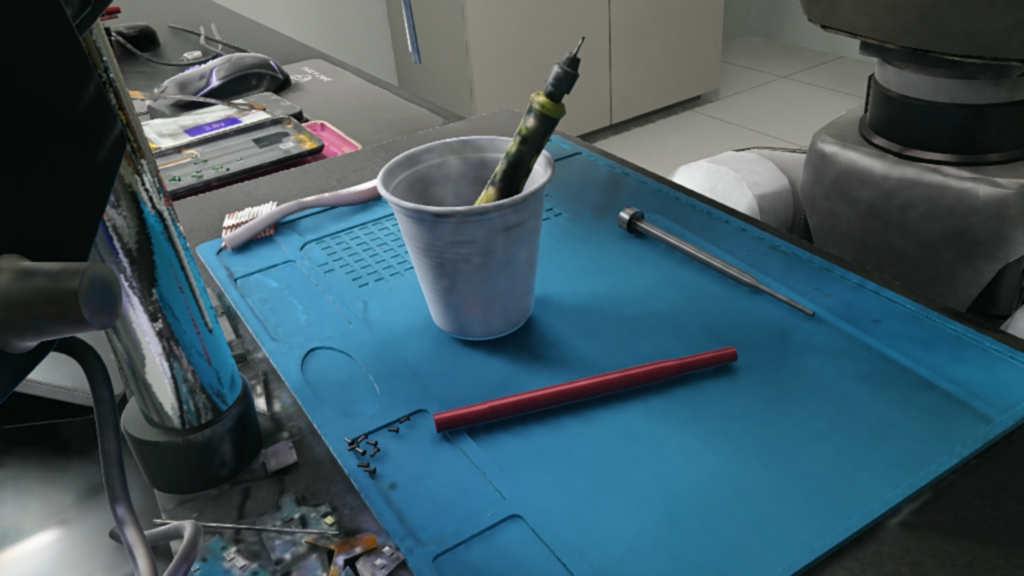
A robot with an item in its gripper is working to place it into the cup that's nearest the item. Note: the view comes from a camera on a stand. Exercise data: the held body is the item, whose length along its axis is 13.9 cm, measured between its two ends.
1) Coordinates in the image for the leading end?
(416, 62)

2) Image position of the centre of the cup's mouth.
(466, 169)

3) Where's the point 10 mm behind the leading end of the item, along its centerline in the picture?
(411, 34)

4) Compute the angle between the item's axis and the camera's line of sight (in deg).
78

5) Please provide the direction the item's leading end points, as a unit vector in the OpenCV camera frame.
[0.11, 0.88, 0.47]

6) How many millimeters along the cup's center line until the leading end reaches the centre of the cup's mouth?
42.2 mm

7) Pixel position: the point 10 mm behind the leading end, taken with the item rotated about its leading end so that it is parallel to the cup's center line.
(412, 34)

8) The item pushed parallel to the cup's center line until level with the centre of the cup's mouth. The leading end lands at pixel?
(431, 169)

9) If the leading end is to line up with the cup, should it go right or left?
Right

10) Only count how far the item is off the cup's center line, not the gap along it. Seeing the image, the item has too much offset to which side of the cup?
The left

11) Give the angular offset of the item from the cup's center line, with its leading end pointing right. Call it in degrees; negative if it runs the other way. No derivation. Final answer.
2

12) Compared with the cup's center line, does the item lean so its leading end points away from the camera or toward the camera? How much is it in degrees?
4° toward

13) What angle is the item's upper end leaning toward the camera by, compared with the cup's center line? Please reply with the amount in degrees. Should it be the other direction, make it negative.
-4

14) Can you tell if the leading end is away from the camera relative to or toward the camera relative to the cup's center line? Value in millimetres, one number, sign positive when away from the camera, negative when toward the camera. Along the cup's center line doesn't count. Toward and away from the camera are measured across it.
3.8

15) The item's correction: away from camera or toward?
Toward the camera.
